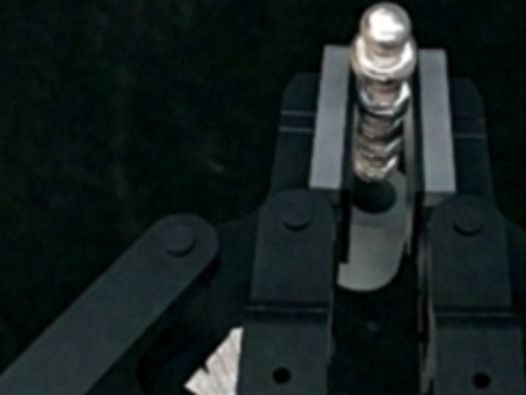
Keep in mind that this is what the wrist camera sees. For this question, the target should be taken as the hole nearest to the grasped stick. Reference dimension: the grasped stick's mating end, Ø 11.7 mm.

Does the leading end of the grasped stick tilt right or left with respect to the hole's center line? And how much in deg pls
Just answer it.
right, 2.0°
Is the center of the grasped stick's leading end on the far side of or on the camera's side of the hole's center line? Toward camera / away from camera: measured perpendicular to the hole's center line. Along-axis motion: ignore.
far side
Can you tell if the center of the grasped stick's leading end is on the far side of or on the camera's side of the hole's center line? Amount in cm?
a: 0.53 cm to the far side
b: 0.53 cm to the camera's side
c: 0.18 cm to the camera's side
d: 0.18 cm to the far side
a
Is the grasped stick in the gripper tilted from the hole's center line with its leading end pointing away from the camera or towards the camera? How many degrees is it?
away, 25.0°
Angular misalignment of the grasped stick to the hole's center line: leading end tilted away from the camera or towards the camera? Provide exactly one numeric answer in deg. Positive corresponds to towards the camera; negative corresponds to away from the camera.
-25.0
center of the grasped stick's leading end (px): (375, 161)
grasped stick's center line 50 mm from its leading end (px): (380, 88)
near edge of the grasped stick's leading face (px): (371, 183)
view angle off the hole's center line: 39.5°
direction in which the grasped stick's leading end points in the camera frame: [-0.07, 0.35, 0.94]
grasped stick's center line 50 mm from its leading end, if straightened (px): (407, 5)
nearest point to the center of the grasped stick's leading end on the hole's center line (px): (375, 178)
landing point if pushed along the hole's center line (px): (372, 177)
